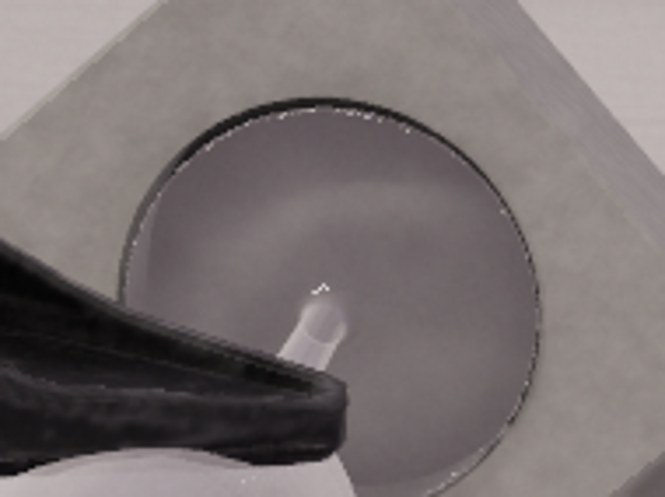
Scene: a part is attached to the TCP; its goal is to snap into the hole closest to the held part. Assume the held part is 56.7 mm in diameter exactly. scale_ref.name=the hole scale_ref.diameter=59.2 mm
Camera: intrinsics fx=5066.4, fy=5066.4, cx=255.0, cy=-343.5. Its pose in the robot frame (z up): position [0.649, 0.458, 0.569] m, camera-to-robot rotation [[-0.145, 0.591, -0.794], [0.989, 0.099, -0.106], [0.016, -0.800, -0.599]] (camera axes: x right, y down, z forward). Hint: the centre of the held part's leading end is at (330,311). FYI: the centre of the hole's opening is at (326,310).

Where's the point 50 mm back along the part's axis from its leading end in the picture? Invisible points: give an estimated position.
(279,403)
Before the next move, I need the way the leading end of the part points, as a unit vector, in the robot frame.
[-0.86, 0.03, -0.50]
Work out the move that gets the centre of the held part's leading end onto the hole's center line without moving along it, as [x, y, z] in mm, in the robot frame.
[0.3, -1.1, -0.7]
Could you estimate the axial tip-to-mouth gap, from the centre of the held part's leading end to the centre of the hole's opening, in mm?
3.3 mm
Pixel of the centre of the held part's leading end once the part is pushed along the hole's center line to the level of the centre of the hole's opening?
(335,305)
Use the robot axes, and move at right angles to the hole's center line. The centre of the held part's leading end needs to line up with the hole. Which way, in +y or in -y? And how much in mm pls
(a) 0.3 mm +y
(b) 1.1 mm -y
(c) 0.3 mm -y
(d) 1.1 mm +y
b
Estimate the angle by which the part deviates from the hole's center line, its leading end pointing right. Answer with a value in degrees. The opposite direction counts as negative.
-4
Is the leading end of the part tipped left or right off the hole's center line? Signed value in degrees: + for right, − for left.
-4
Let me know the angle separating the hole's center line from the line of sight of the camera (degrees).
18°
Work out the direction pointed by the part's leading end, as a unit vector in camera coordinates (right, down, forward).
[0.14, -0.11, 0.98]
